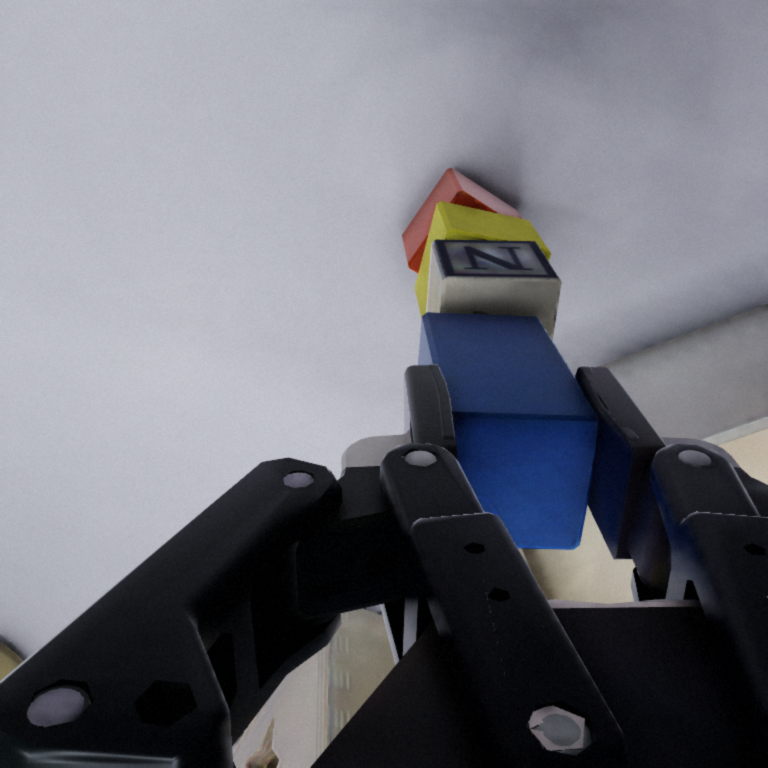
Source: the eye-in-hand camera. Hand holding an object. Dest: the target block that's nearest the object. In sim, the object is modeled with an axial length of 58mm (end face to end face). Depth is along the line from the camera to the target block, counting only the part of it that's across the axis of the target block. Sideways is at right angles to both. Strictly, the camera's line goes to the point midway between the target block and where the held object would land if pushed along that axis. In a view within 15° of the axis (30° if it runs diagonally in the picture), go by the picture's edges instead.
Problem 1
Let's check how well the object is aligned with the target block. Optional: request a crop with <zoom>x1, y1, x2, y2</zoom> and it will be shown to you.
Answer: <zoom>280, 260, 710, 690</zoom>
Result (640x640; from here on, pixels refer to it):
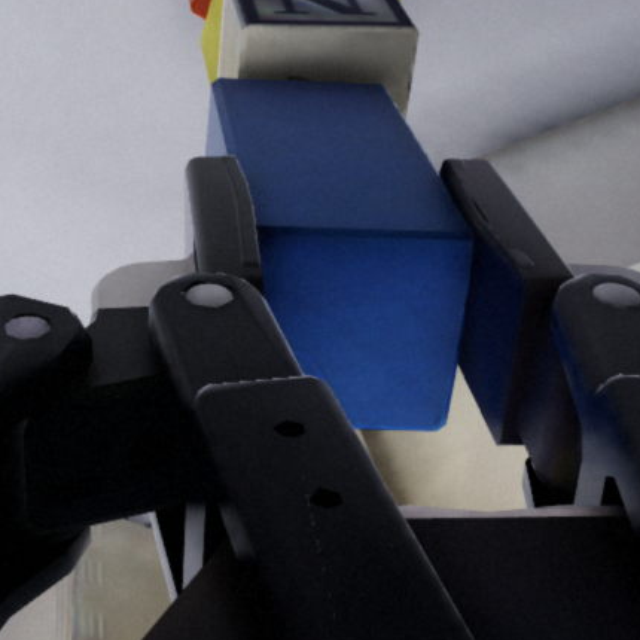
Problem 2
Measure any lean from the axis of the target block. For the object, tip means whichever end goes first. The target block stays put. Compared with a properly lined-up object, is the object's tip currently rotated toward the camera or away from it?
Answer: The tip is rotated 5.3° away from the camera.
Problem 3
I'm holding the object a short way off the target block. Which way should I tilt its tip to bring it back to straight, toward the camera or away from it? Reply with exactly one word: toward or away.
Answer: toward
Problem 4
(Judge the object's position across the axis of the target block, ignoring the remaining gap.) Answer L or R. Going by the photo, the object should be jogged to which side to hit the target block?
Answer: R
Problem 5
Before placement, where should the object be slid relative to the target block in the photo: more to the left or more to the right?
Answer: It should be slid more to the right.
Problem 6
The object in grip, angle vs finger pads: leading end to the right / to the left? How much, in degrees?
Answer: 0.0°
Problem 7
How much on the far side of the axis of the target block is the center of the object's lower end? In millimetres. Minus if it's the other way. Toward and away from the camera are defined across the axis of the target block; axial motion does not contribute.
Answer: +5.2
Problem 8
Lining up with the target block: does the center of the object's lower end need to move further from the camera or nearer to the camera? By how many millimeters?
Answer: Nearer, 5.2 mm
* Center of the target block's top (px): (322, 108)
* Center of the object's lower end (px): (290, 161)
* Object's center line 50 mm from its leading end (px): (339, 304)
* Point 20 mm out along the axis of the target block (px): (345, 163)
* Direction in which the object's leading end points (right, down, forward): [-0.03, -0.40, 0.92]
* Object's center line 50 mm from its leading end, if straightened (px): (345, 333)
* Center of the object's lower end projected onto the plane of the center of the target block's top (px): (286, 149)
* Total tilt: 5.4°
